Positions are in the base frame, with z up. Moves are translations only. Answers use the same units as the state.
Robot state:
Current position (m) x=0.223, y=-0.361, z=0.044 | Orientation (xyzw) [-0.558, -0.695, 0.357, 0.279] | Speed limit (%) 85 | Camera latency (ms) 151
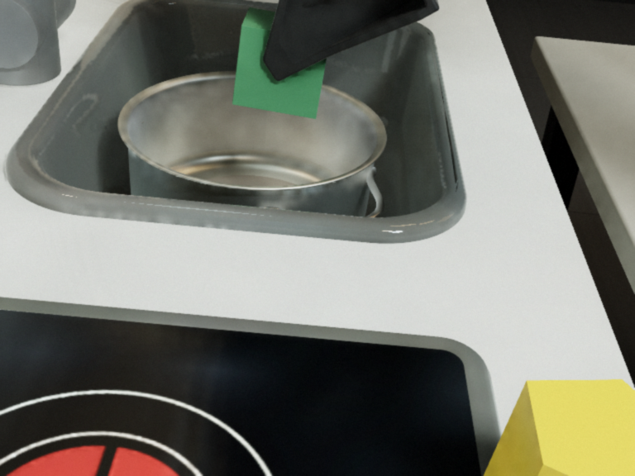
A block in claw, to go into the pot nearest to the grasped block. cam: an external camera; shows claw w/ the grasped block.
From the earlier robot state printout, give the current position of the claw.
x=0.223, y=-0.361, z=0.044
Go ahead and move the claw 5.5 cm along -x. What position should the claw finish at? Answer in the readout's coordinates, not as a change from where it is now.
x=0.168, y=-0.361, z=0.044
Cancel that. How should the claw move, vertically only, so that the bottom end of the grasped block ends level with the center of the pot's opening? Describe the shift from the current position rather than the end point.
x=0.000, y=0.000, z=-0.007
